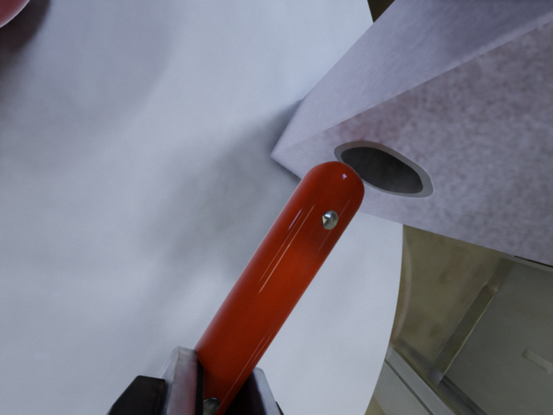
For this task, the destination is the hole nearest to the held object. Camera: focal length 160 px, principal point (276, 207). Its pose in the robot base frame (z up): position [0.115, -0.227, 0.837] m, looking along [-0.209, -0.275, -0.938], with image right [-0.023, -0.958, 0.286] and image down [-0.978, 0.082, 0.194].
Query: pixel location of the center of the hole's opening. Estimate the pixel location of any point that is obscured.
(378, 172)
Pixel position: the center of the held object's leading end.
(346, 168)
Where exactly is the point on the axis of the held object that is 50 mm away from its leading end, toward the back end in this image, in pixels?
(247, 317)
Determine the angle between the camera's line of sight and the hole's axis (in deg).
66°
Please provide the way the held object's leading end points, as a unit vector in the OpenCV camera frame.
[0.57, -0.82, 0.08]
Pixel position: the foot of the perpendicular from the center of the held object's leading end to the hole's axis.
(372, 182)
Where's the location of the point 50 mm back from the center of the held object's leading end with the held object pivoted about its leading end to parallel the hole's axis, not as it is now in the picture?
(260, 312)
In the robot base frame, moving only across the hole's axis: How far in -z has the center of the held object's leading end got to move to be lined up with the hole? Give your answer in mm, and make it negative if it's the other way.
-4
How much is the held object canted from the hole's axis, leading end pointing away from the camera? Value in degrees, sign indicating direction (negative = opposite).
7
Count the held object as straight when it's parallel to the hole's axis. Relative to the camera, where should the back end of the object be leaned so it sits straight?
Away from the camera
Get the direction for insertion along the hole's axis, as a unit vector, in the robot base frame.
[0.83, -0.55, 0.00]
